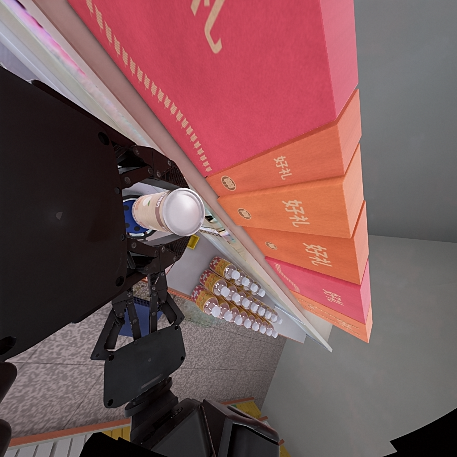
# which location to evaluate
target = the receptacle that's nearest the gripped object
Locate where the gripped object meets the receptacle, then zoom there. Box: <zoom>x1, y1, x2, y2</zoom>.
<zoom>100, 160, 210, 270</zoom>
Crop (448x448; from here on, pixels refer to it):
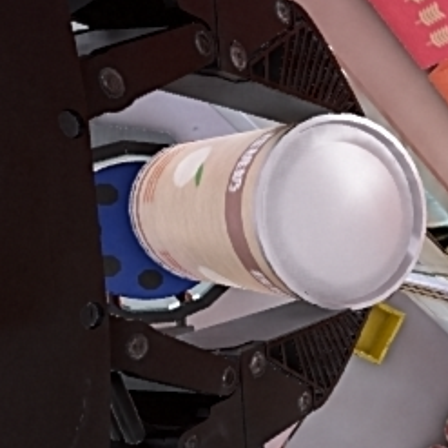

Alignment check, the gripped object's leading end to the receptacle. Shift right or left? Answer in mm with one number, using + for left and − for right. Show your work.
Leading end at (211, 212), receptacle at (148, 234)
Gap along the axis ≈ 8.7 mm
Pushed straight in, it lands at (208, 212)
Its miss has a component of 61.2 px right
Scale that way ≈ 2.66 px/mm
Offset = 61.2 / 2.66 = 23.0 mm
So: 23.0

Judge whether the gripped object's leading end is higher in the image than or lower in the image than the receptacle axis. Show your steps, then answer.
Leading end at (211, 212), receptacle at (148, 234)
Gap along the axis ≈ 8.7 mm
Pushed straight in, it lands at (208, 212)
Its miss has a component of 21.7 px up in the image
Scale that way ≈ 2.3 px/mm
Offset = 21.7 / 2.3 = 9.4 mm
So: Higher

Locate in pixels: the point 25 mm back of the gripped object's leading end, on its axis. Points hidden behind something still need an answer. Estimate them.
(237, 212)

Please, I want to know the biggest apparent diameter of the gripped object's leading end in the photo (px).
152

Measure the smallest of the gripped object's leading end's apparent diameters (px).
139

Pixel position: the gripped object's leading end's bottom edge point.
(216, 281)

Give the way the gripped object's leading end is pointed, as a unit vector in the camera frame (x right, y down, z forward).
[-0.78, -0.08, 0.62]

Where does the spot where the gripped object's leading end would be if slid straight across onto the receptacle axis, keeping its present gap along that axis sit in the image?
(150, 235)

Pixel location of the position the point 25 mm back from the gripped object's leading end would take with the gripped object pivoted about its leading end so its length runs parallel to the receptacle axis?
(221, 212)
